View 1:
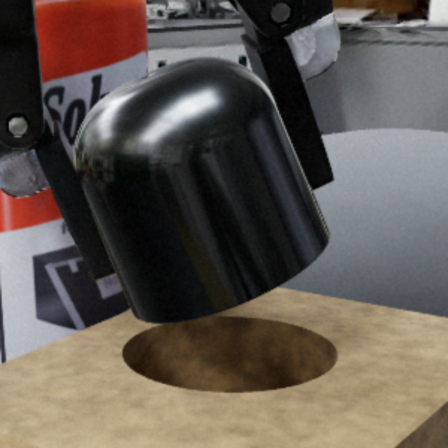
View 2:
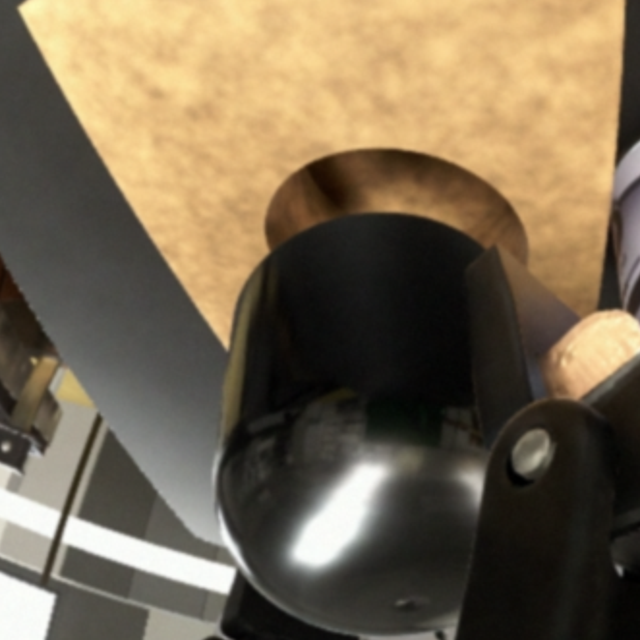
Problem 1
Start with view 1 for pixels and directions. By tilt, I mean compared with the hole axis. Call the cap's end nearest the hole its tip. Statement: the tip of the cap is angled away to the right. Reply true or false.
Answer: true

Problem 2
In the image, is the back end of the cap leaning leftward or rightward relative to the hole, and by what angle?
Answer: Leftward, 22°

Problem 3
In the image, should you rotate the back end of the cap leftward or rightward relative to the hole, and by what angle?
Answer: Rightward, 22°

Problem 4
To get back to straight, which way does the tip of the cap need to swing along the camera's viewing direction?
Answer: Toward the camera

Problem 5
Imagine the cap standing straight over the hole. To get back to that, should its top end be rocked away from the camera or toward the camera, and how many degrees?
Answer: Away from the camera, 4 degrees.
